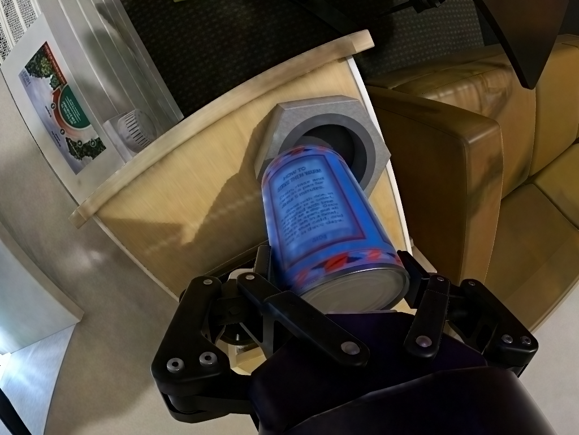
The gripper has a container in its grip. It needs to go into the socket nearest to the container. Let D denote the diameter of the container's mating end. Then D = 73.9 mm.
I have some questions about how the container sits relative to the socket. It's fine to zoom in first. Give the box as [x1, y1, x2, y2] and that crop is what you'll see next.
[130, 50, 430, 350]
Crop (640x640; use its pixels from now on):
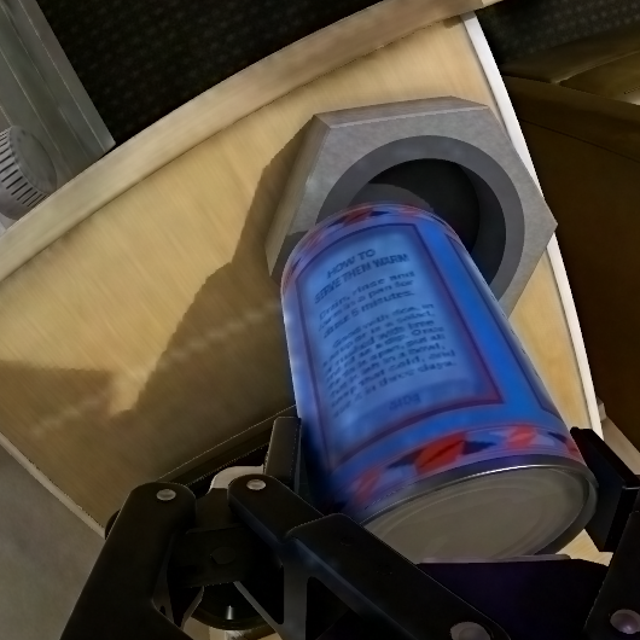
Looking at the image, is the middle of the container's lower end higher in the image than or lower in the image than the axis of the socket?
lower
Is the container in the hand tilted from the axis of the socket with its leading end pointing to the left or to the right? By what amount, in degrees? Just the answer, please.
1° right
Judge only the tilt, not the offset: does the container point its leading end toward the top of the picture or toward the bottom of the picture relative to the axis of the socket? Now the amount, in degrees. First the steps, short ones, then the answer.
Leading end at (375, 284)
50 mm back along its center line: (407, 376)
If it were straight, that would be at (413, 348)
The difference has a component of 29.3 px toward the bottom of the picture
At about 2.68 px/mm, that's 29.3 / 2.68 = 10.9 mm
Its tail end leans asin(10.9 / 50) = 13° that way, so its leading end points toward the top of the picture
Answer: 13° up
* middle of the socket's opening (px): (424, 247)
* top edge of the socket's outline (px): (429, 158)
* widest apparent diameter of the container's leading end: 188 px
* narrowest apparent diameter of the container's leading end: 147 px
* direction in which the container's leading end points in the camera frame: [-0.17, -0.69, 0.70]
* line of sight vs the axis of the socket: 28°
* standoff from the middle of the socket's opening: 24.8 mm
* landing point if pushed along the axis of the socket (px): (361, 260)
